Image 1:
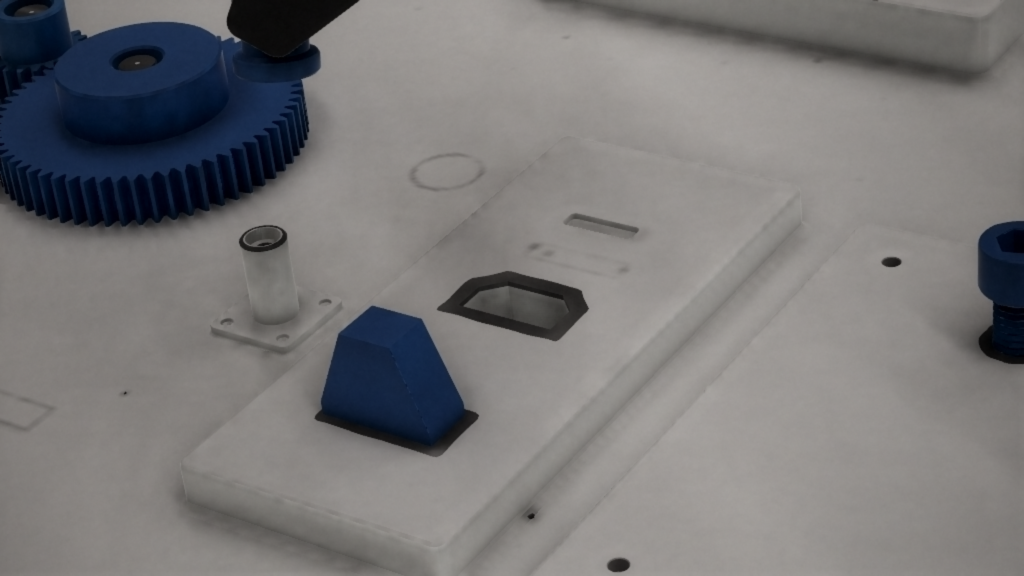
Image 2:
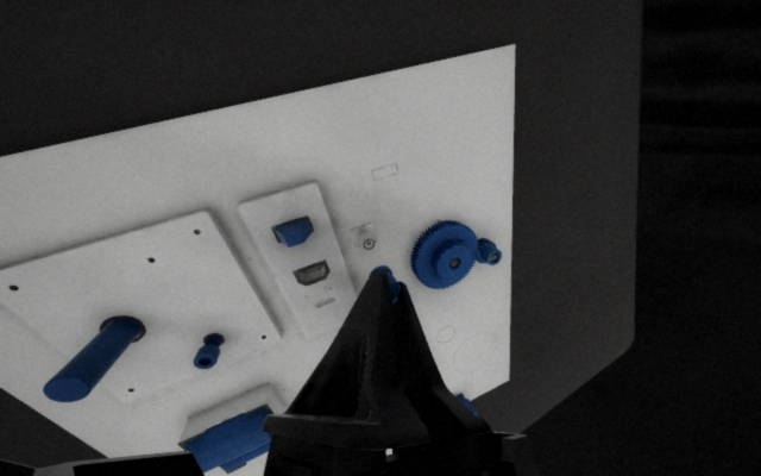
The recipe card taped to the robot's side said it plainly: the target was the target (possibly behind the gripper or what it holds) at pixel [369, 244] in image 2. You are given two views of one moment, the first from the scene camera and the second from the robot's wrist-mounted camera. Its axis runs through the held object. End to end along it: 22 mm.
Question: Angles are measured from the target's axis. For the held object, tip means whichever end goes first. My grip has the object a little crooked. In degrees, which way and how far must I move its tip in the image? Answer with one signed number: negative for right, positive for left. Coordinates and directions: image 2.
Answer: -5°

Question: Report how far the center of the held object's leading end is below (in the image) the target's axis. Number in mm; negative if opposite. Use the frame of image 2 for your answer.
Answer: +7.7

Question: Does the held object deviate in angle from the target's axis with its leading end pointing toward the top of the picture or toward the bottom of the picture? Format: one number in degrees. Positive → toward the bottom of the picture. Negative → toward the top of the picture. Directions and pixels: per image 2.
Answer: -10

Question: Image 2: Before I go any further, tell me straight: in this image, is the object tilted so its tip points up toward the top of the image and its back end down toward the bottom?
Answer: Yes

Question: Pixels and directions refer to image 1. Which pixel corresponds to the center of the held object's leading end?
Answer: (277, 71)

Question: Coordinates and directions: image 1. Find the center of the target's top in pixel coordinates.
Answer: (262, 236)

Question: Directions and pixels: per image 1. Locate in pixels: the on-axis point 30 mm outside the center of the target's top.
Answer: (234, 82)

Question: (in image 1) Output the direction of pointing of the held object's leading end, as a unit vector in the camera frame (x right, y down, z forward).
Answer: [0.03, 0.93, 0.36]

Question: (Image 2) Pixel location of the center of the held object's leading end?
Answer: (379, 274)

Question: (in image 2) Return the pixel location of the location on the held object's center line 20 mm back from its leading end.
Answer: (393, 297)

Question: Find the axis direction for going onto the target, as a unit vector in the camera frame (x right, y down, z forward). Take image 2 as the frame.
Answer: [-0.30, -0.36, 0.88]

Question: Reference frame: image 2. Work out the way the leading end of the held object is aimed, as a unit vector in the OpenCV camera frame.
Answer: [-0.38, -0.50, 0.77]

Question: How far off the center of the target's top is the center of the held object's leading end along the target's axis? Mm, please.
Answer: 29.2 mm

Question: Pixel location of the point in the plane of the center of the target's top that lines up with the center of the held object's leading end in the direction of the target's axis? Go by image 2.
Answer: (367, 254)

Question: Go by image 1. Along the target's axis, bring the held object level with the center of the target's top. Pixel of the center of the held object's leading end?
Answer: (303, 221)

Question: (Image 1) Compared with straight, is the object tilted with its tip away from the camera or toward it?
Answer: It's tilted with its tip toward the camera.

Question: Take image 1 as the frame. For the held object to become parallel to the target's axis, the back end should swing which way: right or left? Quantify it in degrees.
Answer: Left, 6 degrees

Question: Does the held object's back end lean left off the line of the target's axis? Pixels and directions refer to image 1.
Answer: No
